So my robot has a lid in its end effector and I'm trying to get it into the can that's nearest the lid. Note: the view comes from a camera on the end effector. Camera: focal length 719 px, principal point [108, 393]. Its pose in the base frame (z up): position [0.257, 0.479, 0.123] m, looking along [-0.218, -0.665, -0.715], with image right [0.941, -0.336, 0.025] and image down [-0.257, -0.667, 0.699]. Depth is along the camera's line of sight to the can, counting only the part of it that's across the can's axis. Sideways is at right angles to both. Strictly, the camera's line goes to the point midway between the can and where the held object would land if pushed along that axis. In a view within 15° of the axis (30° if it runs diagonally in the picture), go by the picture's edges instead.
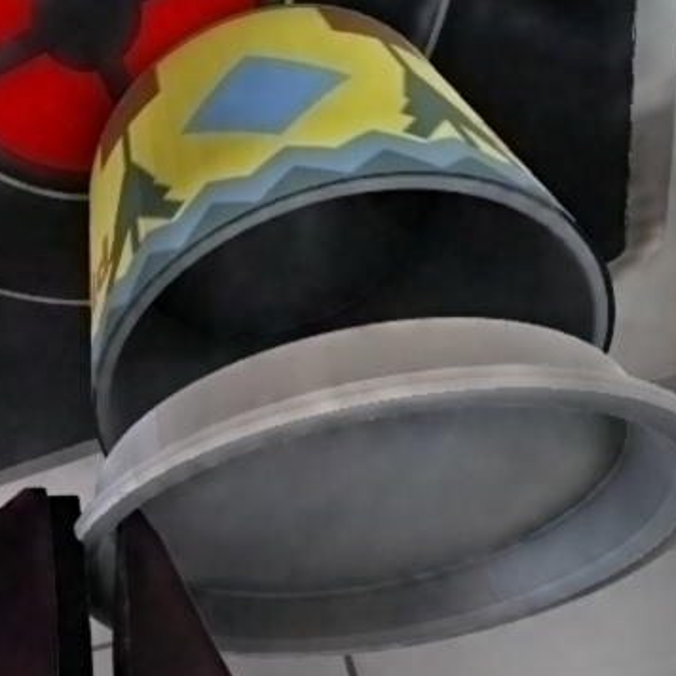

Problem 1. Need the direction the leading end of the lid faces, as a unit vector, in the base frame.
[0.04, 0.16, -0.99]
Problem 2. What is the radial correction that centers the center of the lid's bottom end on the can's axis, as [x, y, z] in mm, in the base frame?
[2.6, 0.2, 0.0]
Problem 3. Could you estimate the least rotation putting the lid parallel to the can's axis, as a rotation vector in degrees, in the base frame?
[-9, 2, 0]
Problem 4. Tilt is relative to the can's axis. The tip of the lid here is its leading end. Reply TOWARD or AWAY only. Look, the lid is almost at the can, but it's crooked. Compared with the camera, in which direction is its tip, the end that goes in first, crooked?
TOWARD
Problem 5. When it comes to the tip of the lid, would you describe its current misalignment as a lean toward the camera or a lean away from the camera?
Toward
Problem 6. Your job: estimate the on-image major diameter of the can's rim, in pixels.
498 px
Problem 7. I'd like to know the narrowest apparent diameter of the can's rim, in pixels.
323 px
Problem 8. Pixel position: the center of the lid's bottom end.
[346, 487]
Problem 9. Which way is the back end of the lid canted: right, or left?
It's canted left.
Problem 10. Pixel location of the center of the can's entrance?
[340, 402]
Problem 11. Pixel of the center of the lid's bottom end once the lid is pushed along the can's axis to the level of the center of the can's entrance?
[320, 408]
